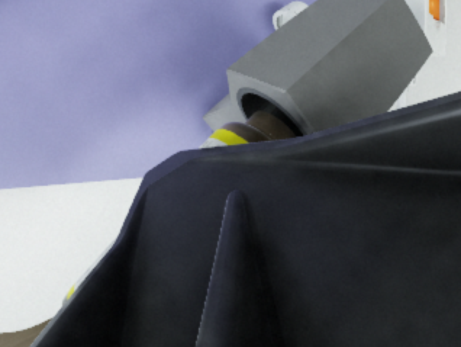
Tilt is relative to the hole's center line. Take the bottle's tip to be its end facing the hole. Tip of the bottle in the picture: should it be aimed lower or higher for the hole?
lower
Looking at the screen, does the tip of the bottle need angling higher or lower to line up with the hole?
Lower
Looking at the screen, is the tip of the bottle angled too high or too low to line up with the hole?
Too high
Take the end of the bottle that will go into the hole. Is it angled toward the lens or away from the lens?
Away from the lens
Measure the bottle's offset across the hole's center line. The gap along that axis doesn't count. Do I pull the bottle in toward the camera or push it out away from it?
Push it out away from the camera, 6 mm.
